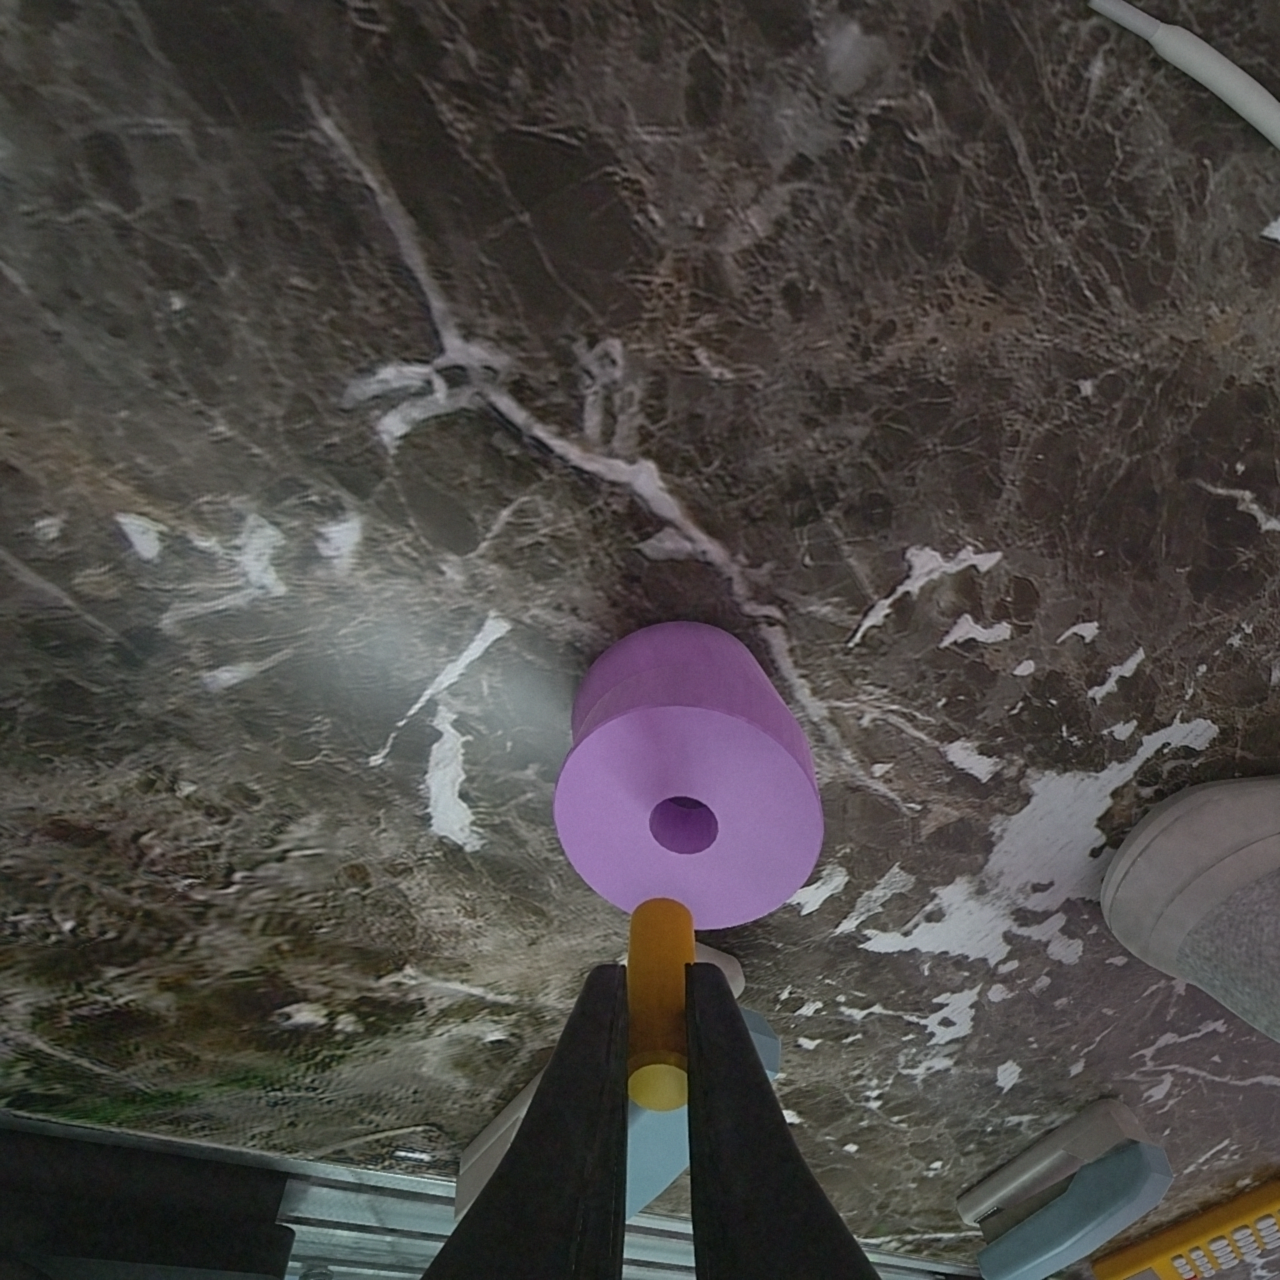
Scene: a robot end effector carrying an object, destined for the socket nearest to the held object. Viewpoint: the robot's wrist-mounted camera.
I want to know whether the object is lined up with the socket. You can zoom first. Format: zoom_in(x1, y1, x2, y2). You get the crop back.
zoom_in(420, 720, 850, 1150)
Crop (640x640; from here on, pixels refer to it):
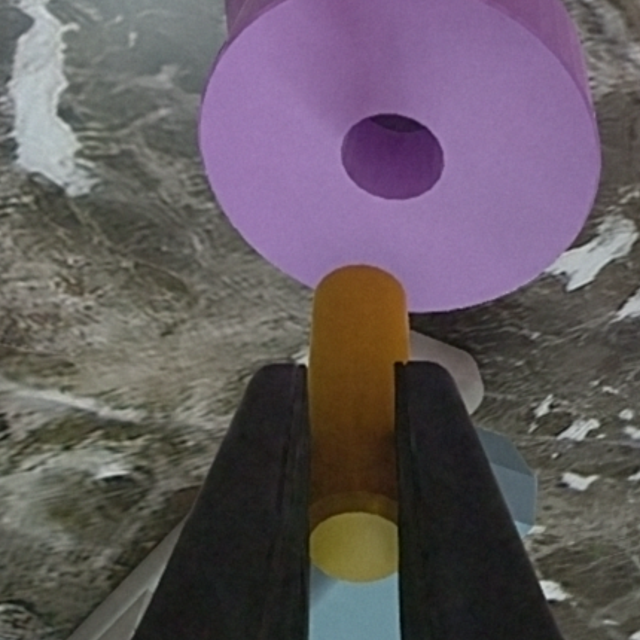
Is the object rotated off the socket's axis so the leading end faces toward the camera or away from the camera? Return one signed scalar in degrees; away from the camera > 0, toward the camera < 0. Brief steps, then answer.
If it were straight, the object would be seen about 45° from end-on
It's seen about 44° from end-on
Its tail end leans 45 - 44 = 1° toward the camera, so its leading end points away from the camera
Answer: 1
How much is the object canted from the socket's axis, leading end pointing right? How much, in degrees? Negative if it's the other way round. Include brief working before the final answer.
Leading end at (360, 294)
30 mm back along its center line: (358, 527)
If it were straight, that would be at (321, 528)
The difference has a component of 36.3 px right
At about 10.35 px/mm, that's 36.3 / 10.35 = 3.5 mm
Its tail end leans asin(3.5 / 30) = 7° that way, so its leading end points left
Answer: -7
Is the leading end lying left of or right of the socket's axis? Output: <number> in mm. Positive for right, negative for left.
-1.4
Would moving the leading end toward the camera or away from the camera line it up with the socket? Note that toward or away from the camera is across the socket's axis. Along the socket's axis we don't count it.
toward
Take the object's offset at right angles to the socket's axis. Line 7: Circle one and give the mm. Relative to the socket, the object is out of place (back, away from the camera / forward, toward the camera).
Back, away from the camera, 7.9 mm
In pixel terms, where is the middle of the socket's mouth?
(392, 157)
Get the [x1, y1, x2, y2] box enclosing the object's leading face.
[313, 257, 406, 331]
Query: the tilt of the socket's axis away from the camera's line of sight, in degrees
38°
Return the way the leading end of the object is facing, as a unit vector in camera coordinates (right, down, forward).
[0.04, -0.33, 0.94]
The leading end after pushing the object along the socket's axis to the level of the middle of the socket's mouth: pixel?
(375, 199)
